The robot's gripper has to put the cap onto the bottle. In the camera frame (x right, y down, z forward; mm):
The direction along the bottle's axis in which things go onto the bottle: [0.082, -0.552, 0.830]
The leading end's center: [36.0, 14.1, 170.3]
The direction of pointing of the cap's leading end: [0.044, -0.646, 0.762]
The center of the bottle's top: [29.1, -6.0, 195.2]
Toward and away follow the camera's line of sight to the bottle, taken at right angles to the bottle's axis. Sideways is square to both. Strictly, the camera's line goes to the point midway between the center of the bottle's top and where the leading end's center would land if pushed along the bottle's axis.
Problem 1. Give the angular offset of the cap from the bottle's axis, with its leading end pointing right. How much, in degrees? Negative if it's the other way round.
-1
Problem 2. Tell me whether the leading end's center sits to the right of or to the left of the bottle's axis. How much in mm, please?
right, 9 mm
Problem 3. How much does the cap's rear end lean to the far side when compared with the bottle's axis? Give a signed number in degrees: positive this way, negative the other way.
7
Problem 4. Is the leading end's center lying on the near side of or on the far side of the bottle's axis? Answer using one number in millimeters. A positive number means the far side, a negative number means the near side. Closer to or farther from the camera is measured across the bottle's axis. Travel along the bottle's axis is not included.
5
